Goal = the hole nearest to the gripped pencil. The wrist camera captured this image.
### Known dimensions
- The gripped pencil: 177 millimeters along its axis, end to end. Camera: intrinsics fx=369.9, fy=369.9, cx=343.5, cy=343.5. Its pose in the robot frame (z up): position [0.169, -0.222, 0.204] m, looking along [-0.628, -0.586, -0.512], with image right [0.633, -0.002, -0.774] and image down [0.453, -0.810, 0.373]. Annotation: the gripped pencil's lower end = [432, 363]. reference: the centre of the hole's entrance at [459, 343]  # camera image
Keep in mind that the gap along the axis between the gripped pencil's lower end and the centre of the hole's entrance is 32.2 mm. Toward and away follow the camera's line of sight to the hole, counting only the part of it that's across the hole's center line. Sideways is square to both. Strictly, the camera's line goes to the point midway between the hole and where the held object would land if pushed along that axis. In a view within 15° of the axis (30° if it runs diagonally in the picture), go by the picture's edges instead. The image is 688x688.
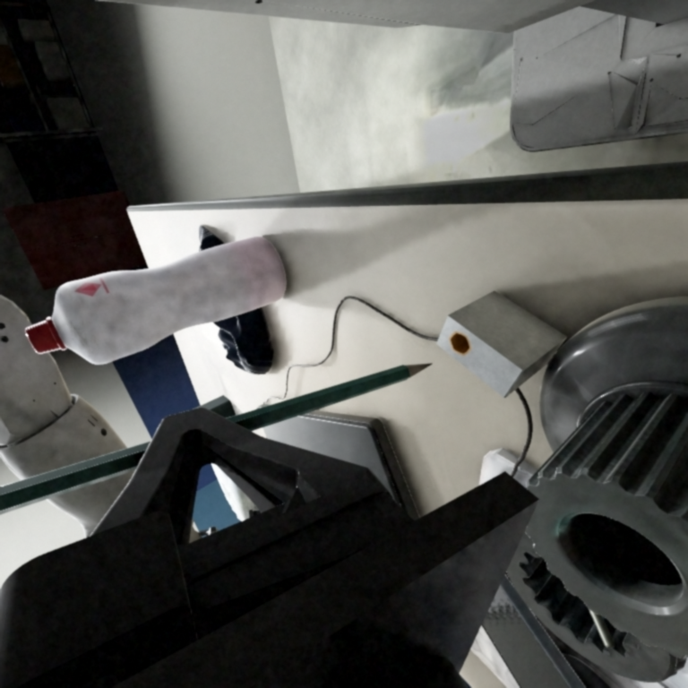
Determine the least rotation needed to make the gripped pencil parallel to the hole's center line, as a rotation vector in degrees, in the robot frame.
[8, 7, 0]
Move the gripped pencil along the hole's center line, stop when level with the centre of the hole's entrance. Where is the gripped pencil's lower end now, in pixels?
[471, 339]
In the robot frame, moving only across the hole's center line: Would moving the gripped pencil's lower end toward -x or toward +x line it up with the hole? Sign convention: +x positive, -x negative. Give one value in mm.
-6.1
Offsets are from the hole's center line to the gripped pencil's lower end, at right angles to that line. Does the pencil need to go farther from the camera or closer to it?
Farther from the camera, by 8.3 mm.
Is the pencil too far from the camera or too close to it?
Too close to the camera, by 8.3 mm.
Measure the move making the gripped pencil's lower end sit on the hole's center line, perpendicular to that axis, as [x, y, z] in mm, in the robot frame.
[-6.1, -5.8, 0.0]
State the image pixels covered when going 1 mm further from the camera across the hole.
1.3
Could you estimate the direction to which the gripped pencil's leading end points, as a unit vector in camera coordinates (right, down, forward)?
[0.84, -0.20, 0.50]
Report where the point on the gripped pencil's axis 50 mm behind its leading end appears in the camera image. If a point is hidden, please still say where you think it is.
[349, 390]
